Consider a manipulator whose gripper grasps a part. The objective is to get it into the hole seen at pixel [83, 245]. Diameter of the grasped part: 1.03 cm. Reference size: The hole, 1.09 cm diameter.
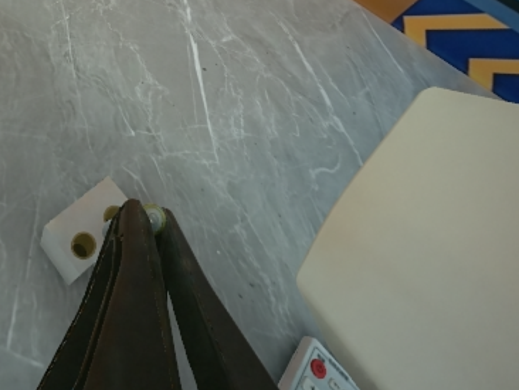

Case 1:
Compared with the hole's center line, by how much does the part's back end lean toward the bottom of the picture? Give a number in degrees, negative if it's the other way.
6

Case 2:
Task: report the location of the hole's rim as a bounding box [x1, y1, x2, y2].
[72, 233, 94, 257]

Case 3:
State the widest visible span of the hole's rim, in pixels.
24

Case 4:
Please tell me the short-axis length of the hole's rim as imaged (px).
21

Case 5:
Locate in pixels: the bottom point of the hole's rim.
[83, 257]

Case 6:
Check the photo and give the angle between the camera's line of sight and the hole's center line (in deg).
13

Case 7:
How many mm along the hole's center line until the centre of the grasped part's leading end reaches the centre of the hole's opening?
Unclear from nearly end-on: roughly 25 to 46 mm. A look from the side would settle it.

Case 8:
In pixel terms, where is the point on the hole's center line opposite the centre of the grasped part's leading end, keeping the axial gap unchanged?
[94, 230]

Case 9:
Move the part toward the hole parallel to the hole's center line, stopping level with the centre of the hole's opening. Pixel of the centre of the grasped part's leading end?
[99, 246]
